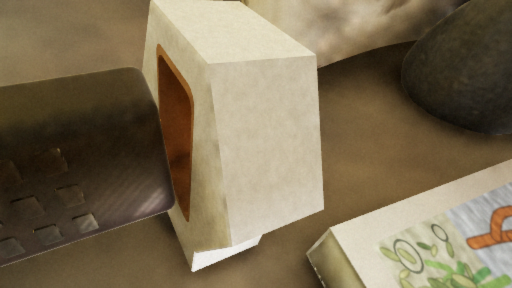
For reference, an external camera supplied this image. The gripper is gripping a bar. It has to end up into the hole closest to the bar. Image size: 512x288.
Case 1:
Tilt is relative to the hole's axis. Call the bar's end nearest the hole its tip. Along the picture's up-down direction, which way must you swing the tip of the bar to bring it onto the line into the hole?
Downward

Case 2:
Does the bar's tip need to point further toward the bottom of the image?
Yes

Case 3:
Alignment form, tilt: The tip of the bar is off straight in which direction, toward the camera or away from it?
The tip is off straight by 7.0° toward the camera.
